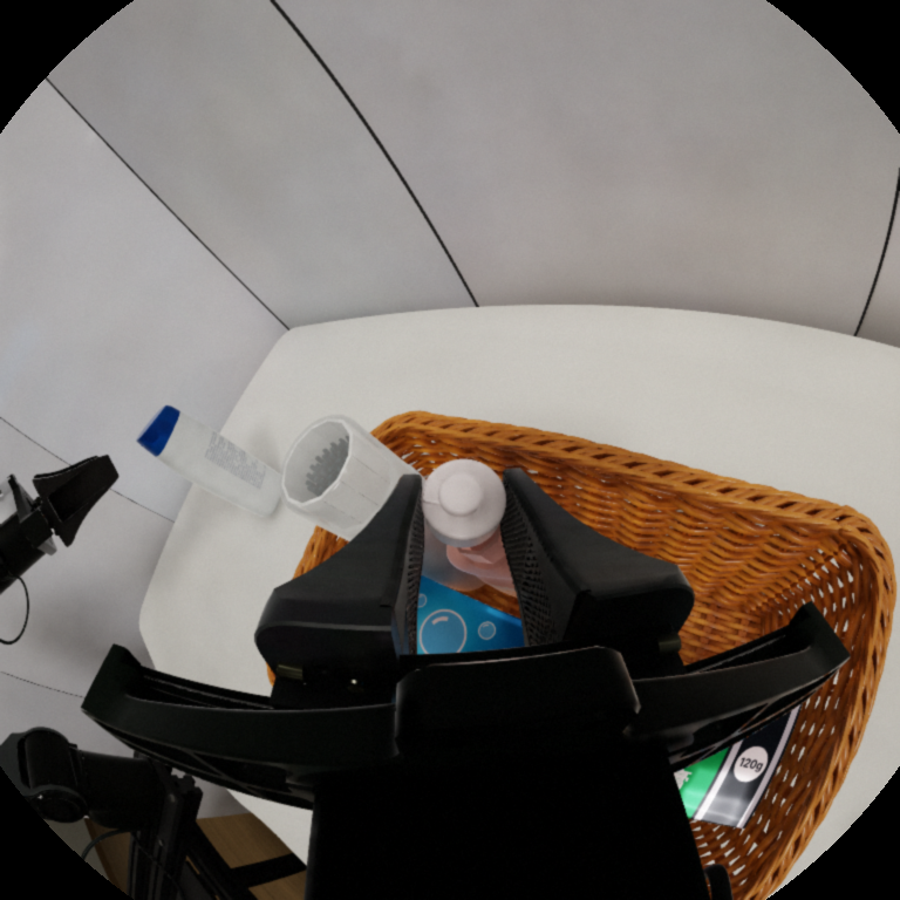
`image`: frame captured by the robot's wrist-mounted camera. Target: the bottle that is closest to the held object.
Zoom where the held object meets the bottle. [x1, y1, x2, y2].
[390, 430, 520, 560]
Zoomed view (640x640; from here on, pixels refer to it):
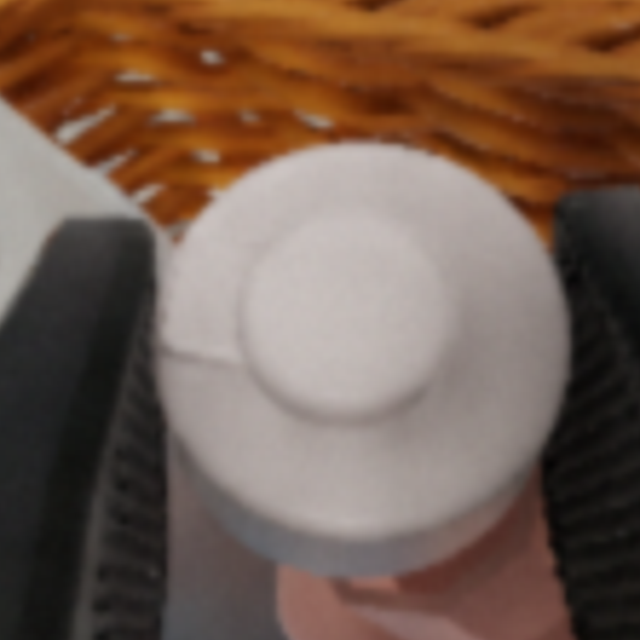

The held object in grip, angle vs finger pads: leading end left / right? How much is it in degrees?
Right, 1 degree

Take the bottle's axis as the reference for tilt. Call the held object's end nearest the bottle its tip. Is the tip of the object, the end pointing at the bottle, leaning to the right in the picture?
No

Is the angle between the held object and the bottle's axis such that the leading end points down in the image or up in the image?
Up

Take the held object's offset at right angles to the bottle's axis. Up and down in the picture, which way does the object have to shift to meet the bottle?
Down

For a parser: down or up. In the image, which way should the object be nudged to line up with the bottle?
down
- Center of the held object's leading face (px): (356, 396)
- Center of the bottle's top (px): (419, 484)
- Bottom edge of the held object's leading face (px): (358, 583)
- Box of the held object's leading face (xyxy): [166, 220, 544, 582]
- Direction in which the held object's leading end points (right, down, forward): [0.01, 0.42, 0.91]
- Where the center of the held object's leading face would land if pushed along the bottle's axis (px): (422, 451)
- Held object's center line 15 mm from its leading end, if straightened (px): (253, 310)
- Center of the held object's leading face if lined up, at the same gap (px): (353, 432)
